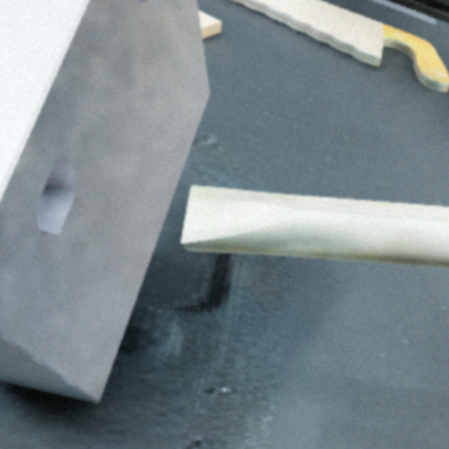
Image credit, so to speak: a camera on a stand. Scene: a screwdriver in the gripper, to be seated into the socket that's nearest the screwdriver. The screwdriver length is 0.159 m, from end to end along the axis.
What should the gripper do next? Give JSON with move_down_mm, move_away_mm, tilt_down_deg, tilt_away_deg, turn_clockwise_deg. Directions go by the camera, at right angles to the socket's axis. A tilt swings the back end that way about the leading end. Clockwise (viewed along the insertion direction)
{"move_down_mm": 3.6, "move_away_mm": 2.8, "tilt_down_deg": 12, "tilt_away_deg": 9, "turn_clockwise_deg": 0}
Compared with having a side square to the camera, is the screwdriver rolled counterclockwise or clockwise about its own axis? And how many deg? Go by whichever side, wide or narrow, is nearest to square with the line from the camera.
Clockwise, 28°
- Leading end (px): (187, 218)
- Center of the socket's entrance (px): (57, 198)
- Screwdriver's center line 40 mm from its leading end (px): (398, 234)
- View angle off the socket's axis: 67°
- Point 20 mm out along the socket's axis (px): (169, 232)
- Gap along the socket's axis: 23 mm
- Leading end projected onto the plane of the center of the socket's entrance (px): (54, 177)
